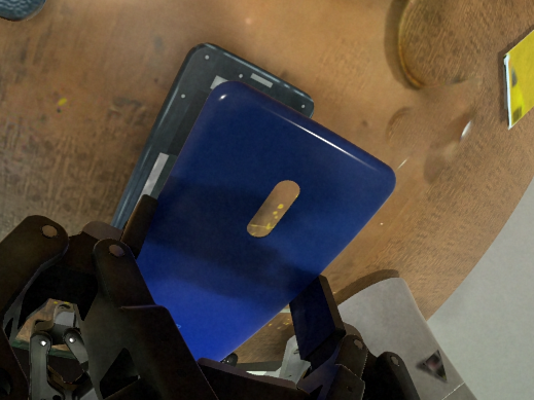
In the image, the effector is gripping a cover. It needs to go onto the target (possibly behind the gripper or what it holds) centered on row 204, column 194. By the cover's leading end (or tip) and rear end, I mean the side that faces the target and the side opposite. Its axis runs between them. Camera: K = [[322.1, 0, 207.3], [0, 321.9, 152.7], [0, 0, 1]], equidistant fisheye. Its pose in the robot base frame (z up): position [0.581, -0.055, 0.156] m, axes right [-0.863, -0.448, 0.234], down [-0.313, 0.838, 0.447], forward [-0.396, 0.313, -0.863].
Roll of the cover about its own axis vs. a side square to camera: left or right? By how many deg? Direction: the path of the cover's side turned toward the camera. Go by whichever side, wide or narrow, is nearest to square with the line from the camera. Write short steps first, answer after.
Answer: Across its leading end, its midline runs from (135, 243) to (285, 304)
Square to the camera, that would run from (131, 264) to (298, 286)
So it's rolled about 21° right
Final answer: right, 21°
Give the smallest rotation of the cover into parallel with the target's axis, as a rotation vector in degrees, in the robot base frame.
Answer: [8, -19, 0]
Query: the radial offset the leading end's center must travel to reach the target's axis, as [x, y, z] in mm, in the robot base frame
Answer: [0.2, -4.0, 0.0]
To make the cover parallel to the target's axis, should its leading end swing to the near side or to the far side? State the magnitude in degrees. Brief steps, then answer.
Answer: Leading end at (214, 278)
10 mm back along its center line: (212, 294)
If it were straight, that would be at (220, 294)
The difference has a component of 1.4 px to the near side
At about 1.3 px/mm, that's 1.4 / 1.3 = 1.1 mm
Its rear end leans asin(1.1 / 10) = 6° that way, so its leading end points to the far side
Final answer: near side, 6°
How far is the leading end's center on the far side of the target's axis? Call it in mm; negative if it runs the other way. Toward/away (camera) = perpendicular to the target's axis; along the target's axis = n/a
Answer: 3.2
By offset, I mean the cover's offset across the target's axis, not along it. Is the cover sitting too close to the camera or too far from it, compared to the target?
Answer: Too far
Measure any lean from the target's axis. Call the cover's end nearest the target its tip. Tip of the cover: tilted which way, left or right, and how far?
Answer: 19° to the right
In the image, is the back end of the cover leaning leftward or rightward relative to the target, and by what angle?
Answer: Leftward, 19°
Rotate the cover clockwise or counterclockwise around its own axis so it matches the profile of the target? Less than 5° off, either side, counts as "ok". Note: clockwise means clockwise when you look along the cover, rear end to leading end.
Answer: ok
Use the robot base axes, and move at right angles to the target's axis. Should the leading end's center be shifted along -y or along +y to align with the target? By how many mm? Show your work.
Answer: Move right ≈ 2.5 mm, along [-0.76, -0.65, 0.00]
Move to the far side ≈ -3.2 mm, along [-0.65, 0.76, 0.00]
y: 2.5 × -0.65 + -3.2 × 0.76 = -4.1 mm
Final answer: -y, 4.1 mm
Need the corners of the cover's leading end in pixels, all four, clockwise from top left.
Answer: (221, 70), (403, 175), (211, 366), (97, 323)
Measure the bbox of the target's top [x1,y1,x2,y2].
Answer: [88, 35, 322, 302]
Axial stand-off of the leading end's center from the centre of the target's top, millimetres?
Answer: 53.8 mm
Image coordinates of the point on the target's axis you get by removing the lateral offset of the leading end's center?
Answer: (218, 272)
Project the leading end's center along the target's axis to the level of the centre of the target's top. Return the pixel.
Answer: (191, 209)
